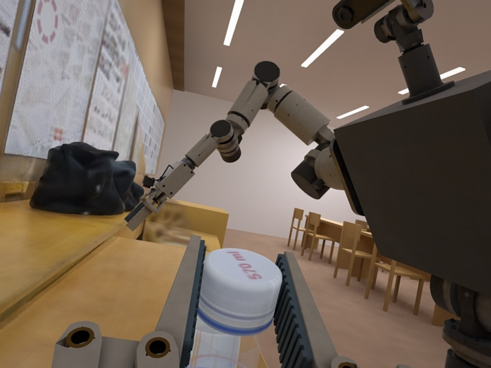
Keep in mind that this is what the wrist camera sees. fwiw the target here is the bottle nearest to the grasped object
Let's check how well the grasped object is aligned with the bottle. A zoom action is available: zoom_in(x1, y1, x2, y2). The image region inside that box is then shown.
zoom_in(150, 228, 290, 368)
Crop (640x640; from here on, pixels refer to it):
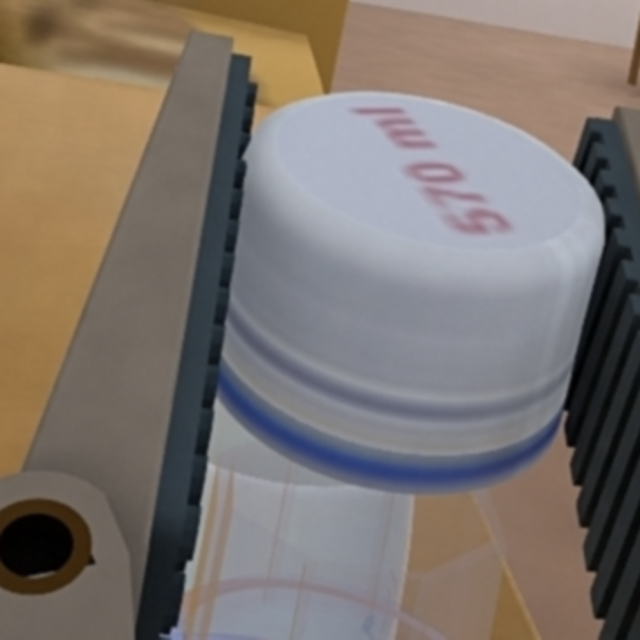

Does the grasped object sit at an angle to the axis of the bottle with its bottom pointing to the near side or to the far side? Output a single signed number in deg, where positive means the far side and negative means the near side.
12.2

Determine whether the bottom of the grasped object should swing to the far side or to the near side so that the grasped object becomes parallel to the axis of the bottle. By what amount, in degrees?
near side, 12.2°

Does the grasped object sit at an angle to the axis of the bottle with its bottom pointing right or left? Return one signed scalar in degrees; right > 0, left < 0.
-2.0

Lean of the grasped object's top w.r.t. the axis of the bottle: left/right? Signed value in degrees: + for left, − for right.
-2.0
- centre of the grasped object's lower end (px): (381, 370)
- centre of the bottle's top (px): (357, 497)
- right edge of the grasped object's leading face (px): (560, 413)
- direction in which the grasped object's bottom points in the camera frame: [-0.21, 0.96, 0.19]
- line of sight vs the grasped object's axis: 57.2°
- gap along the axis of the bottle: 0.0120 m
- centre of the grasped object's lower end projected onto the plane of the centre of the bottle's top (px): (357, 498)
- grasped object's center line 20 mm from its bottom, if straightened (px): (423, 157)
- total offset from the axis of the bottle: 0.0002 m
